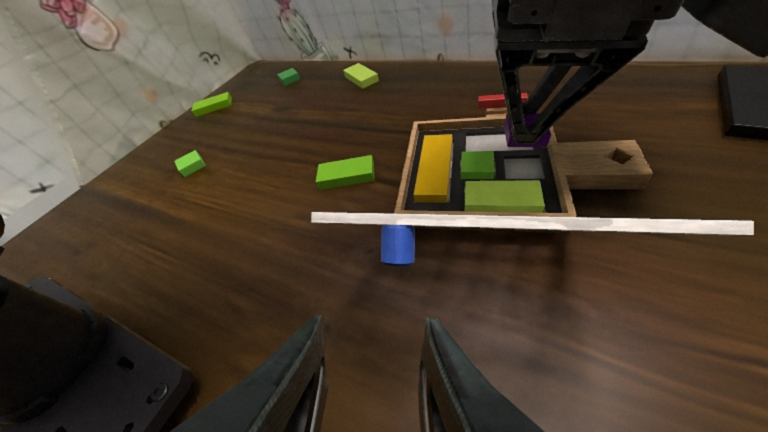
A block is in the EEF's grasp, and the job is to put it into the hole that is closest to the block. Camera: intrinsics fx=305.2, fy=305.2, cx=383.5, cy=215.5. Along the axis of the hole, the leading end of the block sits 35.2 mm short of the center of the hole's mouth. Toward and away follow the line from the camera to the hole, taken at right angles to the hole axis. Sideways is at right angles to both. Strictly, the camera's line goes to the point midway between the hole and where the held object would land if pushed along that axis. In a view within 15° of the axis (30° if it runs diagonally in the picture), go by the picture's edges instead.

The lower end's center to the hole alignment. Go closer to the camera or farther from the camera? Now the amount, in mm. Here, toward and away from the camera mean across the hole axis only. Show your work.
Lower end at [524, 136], hole at [523, 166]
Gap along the axis ≈ 35.2 mm
Pushed straight in, it lands at [517, 171]
Its miss has a component of 5.3 px closer to the camera
Scale that way ≈ 0.8 px/mm
Offset = 5.3 / 0.8 = 6.6 mm
So: 6.6 mm farther
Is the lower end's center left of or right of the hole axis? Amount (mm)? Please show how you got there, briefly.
Lower end at [524, 136], hole at [523, 166]
Gap along the axis ≈ 35.2 mm
Pushed straight in, it lands at [517, 171]
Its miss has a component of 4.6 px left
Scale that way ≈ 1.29 px/mm
Offset = 4.6 / 1.29 = 3.6 mm
So: 3.6 mm left
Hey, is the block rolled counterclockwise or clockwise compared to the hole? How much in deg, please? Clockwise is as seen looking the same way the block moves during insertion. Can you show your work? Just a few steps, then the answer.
Across its lower end, its midline runs from [505, 136] to [543, 136]
Matched to the hole, that would run from [505, 135] to [543, 136]
So it's rolled about 2° counterclockwise
So: 2° counterclockwise
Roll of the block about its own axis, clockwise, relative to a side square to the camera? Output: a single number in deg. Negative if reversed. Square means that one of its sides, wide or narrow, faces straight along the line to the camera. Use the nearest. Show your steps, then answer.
Across its lower end, its midline runs from [505, 136] to [543, 136]
Square to the camera, that would run from [505, 133] to [543, 139]
So it's rolled about 17° counterclockwise
So: -17
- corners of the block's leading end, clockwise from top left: [503, 125], [540, 125], [547, 147], [507, 147]
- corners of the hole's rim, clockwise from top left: [503, 155], [540, 154], [545, 178], [505, 179]
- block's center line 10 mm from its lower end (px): [527, 124]
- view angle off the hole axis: 49°
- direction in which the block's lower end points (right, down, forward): [0.11, 0.63, 0.77]
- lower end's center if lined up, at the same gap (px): [530, 131]
